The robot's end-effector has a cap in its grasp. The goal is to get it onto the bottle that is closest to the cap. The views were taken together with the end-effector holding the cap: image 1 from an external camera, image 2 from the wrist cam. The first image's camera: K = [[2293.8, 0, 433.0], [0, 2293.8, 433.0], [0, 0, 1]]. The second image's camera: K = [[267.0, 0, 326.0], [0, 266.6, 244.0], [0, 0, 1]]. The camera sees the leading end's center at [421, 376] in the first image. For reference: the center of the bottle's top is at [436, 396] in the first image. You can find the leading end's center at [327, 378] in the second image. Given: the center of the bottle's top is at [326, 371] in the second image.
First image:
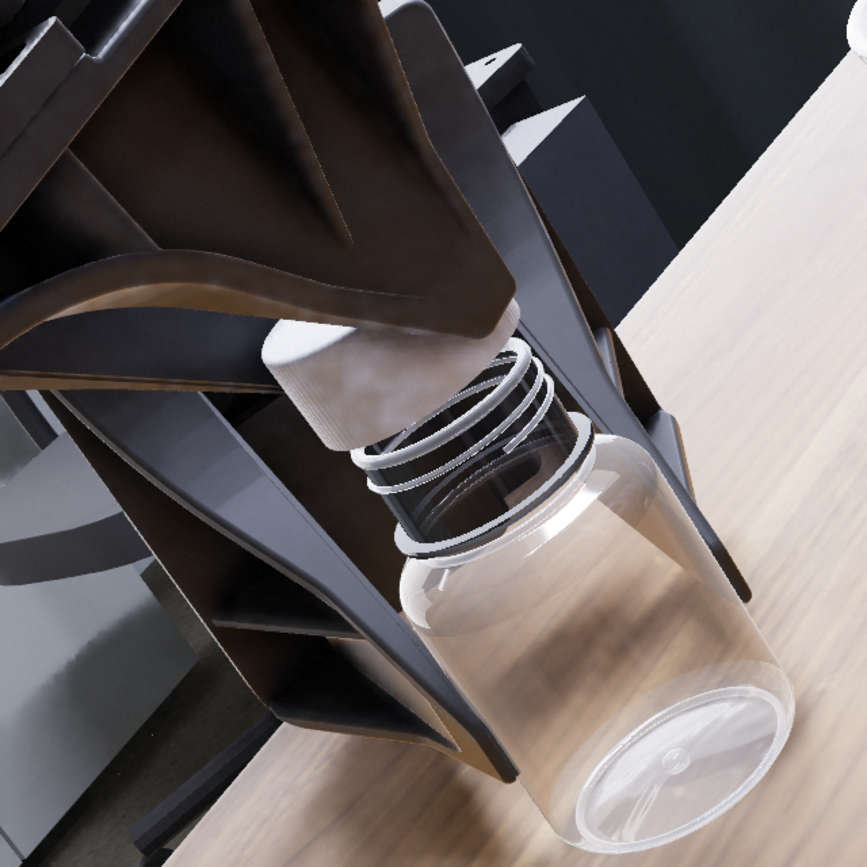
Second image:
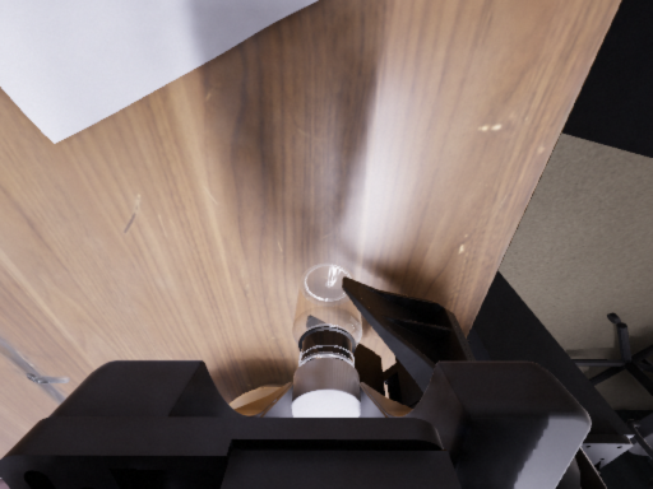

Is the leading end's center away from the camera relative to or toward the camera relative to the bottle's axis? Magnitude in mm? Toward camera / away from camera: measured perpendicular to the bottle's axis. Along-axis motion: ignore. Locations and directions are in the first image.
Away, 0.7 mm
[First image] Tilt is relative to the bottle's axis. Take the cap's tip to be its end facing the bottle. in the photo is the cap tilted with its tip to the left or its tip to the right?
right
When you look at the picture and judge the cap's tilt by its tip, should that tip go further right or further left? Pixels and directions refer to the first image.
The tip should go further left.
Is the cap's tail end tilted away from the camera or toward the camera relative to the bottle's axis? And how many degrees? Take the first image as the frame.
Toward, 1.3°
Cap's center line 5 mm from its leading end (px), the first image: [403, 351]
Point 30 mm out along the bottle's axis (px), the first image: [333, 238]
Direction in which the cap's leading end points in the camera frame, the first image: [0.56, 0.76, 0.32]
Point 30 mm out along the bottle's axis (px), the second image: [325, 429]
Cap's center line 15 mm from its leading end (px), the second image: [328, 405]
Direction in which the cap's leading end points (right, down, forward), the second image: [0.00, -0.50, 0.86]
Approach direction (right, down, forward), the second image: [0.02, -0.55, 0.84]
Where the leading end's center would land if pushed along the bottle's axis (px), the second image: [327, 372]
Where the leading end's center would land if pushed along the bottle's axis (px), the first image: [434, 396]
